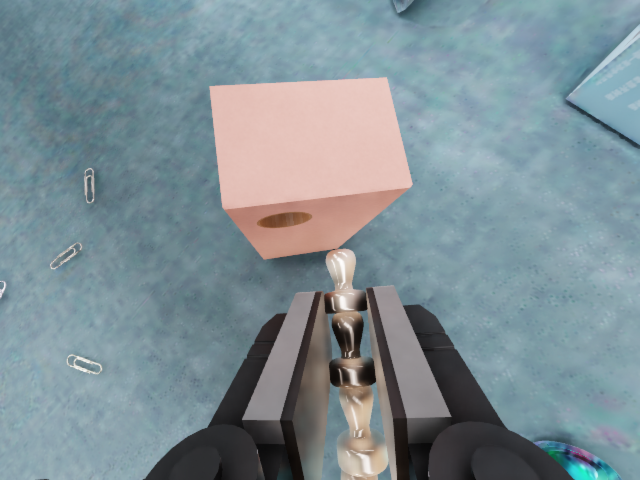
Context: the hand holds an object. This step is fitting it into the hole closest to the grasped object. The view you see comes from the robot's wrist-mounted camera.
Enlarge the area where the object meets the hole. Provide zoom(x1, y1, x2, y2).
zoom(240, 120, 520, 400)
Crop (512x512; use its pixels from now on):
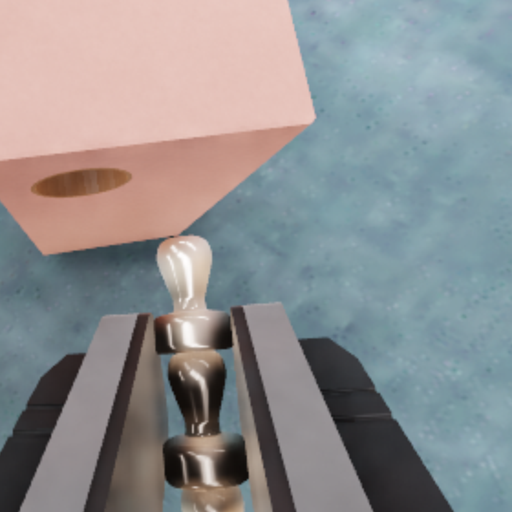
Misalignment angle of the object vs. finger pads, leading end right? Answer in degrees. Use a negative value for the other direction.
-1
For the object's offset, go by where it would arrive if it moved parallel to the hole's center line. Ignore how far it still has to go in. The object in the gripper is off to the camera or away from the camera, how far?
To the camera, 6 mm.
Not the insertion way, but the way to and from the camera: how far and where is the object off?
6 mm too close to the camera
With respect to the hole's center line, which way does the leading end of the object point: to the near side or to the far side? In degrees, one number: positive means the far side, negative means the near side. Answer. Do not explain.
6
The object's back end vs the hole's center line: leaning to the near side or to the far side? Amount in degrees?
6° to the near side
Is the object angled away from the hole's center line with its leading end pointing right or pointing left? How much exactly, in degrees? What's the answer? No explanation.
5° right
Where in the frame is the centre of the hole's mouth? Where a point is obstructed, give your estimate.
[82, 184]
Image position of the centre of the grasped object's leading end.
[182, 239]
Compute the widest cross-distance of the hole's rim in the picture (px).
94
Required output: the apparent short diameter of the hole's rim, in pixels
25
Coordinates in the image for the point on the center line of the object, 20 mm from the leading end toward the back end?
[197, 377]
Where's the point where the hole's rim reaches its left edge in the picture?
[36, 191]
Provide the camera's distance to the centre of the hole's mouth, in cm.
8.0 cm
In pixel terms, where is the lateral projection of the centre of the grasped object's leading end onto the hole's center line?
[93, 258]
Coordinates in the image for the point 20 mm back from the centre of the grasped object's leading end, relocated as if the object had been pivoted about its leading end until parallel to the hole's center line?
[206, 374]
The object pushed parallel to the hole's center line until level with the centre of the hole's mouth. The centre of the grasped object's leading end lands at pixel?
[167, 159]
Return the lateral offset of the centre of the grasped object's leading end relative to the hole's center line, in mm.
16
